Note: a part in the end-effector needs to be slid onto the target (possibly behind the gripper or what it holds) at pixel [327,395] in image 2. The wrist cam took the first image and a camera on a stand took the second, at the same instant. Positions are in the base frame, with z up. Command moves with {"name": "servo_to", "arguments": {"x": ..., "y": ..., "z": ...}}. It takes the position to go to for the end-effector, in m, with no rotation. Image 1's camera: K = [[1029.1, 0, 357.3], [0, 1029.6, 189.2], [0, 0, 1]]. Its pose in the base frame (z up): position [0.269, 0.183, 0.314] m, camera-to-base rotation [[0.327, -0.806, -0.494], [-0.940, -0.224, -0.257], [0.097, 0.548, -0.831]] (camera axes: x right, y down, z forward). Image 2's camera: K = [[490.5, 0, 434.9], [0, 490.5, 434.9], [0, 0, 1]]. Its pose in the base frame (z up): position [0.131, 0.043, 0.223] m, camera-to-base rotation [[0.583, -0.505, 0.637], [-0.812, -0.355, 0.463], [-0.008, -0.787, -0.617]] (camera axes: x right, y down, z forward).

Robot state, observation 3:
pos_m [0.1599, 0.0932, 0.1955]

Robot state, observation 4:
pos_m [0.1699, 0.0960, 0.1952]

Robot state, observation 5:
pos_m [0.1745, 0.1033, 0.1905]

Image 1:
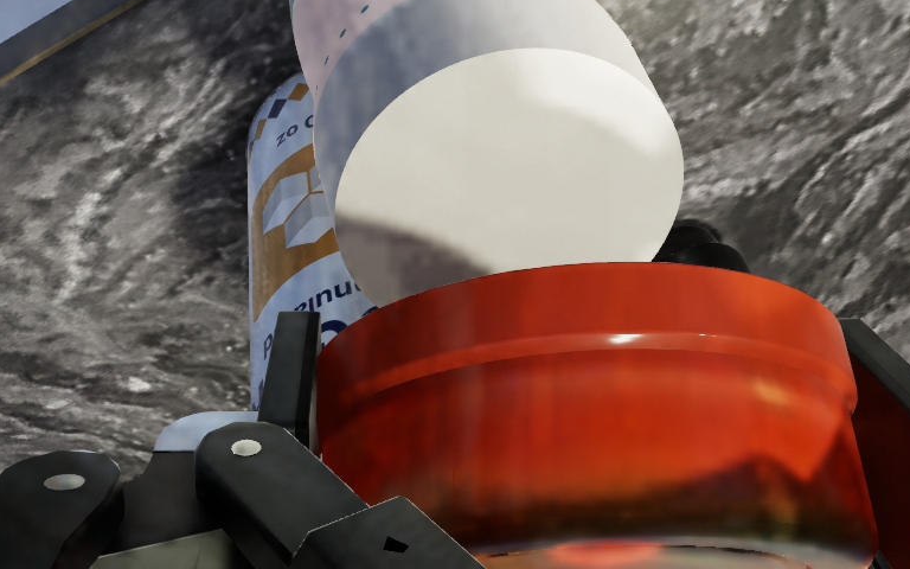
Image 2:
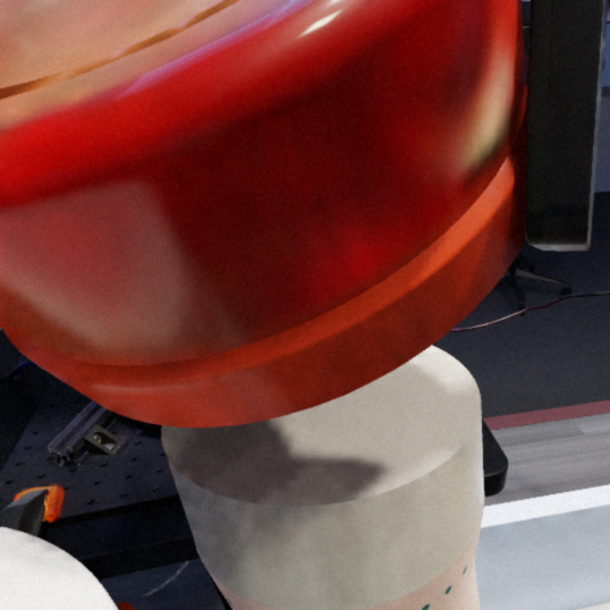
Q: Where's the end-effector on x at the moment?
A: 0.1745 m
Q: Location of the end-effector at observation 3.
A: [0.1599, 0.0932, 0.1955]
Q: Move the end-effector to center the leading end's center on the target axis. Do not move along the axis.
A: {"name": "servo_to", "arguments": {"x": 0.1786, "y": 0.1057, "z": 0.1905}}
